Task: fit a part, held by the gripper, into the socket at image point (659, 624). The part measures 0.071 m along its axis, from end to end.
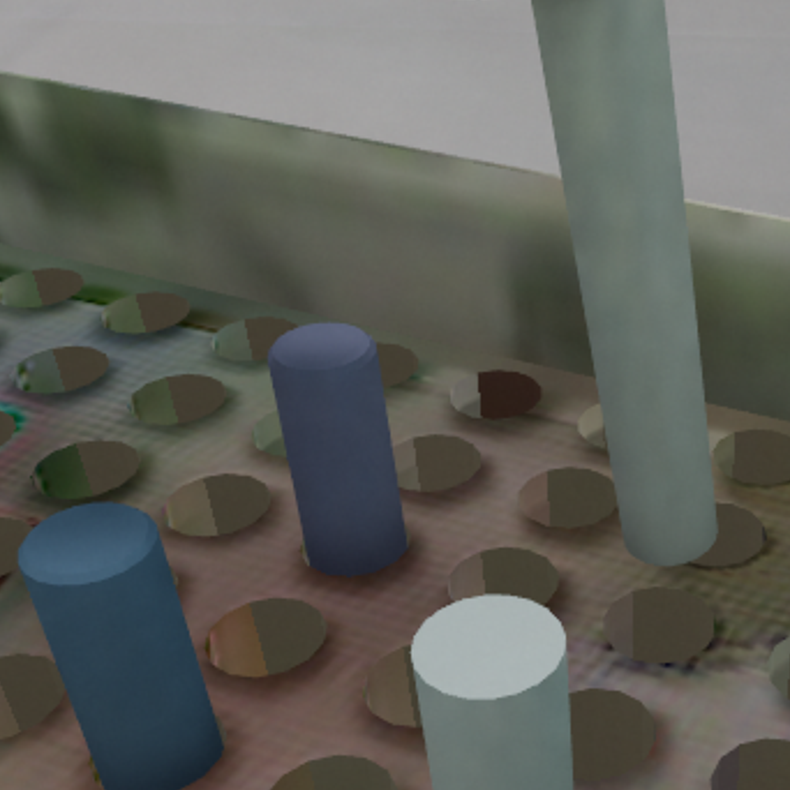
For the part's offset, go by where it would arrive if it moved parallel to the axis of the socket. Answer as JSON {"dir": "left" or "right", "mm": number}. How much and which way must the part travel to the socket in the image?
{"dir": "left", "mm": 0.9}

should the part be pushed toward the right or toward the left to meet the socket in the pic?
toward the left

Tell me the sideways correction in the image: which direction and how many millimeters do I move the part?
Left, 0.9 mm

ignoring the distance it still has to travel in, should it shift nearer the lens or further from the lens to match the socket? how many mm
nearer the lens, 9.6 mm

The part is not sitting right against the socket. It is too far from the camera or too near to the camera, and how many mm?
Too far from the camera, by 9.6 mm.

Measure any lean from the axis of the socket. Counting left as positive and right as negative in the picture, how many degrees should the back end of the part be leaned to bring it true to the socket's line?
-7°

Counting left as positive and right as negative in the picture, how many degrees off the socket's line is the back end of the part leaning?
7°

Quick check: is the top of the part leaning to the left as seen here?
Yes.
